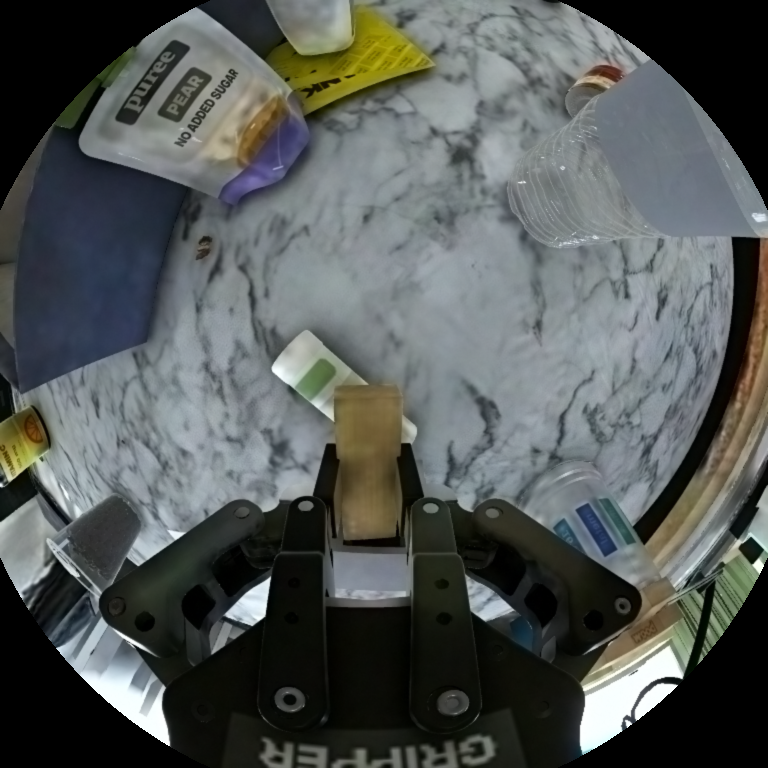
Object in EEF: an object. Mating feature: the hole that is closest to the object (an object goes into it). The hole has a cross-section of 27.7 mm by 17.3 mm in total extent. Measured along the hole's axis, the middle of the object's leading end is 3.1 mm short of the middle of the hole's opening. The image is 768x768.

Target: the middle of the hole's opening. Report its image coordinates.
(374, 532)
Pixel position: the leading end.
(368, 528)
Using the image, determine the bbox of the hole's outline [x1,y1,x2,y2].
[345, 519, 402, 545]
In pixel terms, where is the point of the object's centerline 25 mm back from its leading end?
(368, 492)
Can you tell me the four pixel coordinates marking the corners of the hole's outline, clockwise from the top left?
(349, 519), (401, 521), (402, 545), (345, 544)
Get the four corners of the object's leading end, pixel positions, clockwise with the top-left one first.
(343, 519), (391, 517), (395, 537), (344, 540)
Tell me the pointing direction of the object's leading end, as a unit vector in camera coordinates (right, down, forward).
[-0.02, 0.94, 0.33]
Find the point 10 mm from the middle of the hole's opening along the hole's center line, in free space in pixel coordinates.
(374, 519)
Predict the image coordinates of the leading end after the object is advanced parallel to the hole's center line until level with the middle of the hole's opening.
(368, 532)
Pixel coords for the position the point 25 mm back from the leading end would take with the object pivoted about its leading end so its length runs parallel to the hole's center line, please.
(367, 492)
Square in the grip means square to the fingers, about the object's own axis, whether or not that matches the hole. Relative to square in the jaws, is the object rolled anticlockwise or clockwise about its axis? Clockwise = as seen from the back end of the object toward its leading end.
anticlockwise
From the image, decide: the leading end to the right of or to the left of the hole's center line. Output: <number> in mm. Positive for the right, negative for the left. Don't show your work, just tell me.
-3.1
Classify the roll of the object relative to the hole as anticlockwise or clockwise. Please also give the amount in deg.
9° anticlockwise
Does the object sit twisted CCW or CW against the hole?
It sits twisted 9° CCW.
